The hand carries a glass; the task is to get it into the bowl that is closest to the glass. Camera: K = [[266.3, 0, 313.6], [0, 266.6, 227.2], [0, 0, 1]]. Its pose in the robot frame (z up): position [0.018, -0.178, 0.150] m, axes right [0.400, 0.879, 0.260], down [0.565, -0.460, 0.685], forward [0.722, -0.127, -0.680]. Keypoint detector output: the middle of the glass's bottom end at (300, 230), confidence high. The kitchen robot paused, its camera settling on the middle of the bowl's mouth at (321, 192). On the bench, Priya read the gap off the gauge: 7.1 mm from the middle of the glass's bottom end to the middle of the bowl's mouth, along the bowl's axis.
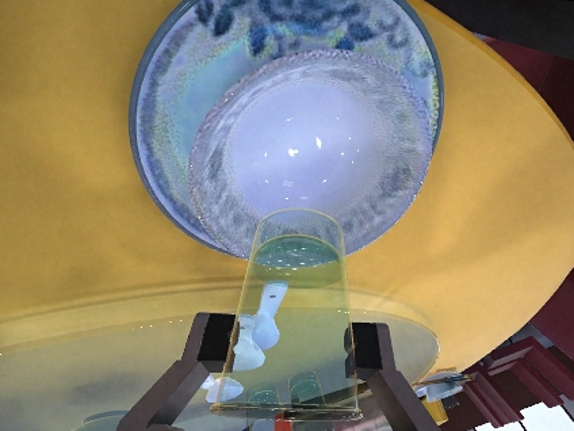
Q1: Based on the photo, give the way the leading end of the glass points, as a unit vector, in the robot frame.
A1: [-0.08, 0.35, -0.93]
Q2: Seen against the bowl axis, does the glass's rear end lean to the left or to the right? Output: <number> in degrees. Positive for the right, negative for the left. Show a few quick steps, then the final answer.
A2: Leading end at (300, 230)
50 mm back along its center line: (292, 340)
If it were straight, that would be at (331, 327)
The difference has a component of 44.5 px to the left
At about 2.67 px/mm, that's 44.5 / 2.67 = 16.7 mm
Its rear end leans asin(16.7 / 50) = 20° that way, so its leading end points to the right
Answer: -20
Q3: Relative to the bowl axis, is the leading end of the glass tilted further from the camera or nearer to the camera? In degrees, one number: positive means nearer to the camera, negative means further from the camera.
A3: 9
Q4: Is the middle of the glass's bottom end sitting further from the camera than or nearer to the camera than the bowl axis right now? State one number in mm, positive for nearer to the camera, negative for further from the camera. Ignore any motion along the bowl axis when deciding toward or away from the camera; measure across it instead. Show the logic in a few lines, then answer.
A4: Leading end at (300, 230), bowl at (321, 192)
Gap along the axis ≈ 7.1 mm
Pushed straight in, it lands at (297, 221)
Its miss has a component of 18.2 px further from the camera
Scale that way ≈ 1.51 px/mm
Offset = 18.2 / 1.51 = 12.1 mm
Answer: -12.1
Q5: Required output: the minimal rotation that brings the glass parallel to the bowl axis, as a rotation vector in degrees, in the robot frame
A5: [-21, -5, 0]
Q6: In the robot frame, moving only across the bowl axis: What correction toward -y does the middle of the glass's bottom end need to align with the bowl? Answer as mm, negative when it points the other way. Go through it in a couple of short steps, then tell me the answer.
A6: Move to the right ≈ 15.9 mm, along [0.16, 0.99, 0.00]
Move further from the camera ≈ -12.1 mm, along [0.99, -0.16, 0.00]
y: 15.9 × 0.99 + -12.1 × -0.16 = 17.7 mm
Answer: -17.7
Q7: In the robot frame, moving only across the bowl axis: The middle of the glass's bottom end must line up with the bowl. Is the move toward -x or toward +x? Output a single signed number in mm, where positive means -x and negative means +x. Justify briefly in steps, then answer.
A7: Move to the right ≈ 15.9 mm, along [0.16, 0.99, 0.00]
Move further from the camera ≈ -12.1 mm, along [0.99, -0.16, 0.00]
x: 15.9 × 0.16 + -12.1 × 0.99 = -9.4 mm
Answer: 9.4
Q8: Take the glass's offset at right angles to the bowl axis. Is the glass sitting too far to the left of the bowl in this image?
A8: Yes
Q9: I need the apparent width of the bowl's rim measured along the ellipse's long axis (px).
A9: 242 px
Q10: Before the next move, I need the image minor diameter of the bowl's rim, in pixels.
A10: 197 px
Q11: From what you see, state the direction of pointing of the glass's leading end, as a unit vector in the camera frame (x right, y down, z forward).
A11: [0.03, -0.85, 0.53]
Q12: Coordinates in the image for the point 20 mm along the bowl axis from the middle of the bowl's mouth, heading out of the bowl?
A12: (334, 220)
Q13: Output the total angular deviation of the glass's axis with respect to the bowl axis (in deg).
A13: 21 deg
